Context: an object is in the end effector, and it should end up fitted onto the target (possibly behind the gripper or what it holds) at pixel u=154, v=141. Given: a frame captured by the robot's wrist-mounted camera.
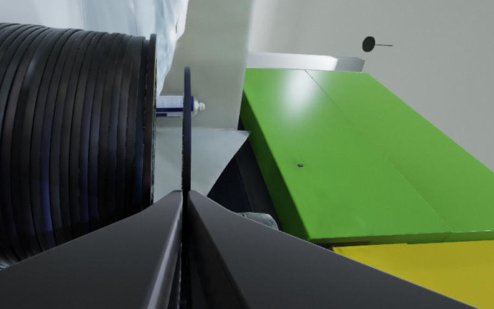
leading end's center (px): [181, 173]
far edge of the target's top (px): [155, 146]
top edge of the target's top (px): [157, 42]
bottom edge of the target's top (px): [151, 255]
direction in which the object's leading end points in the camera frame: [-1.00, -0.02, -0.06]
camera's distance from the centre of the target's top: 13.6 cm
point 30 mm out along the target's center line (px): [216, 142]
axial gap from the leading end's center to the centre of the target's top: 13 mm
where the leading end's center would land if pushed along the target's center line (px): [153, 173]
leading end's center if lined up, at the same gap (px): [181, 142]

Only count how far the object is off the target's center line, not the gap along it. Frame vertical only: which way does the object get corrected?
Toward the top

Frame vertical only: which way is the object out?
Toward the bottom

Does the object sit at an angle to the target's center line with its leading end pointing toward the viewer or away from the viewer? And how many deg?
away, 5 degrees

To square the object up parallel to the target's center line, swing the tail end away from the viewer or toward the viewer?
away

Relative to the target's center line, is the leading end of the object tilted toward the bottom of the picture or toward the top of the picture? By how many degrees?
up, 1 degree

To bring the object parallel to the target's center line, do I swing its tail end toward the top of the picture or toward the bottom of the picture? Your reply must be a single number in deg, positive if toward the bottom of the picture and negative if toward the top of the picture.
-1
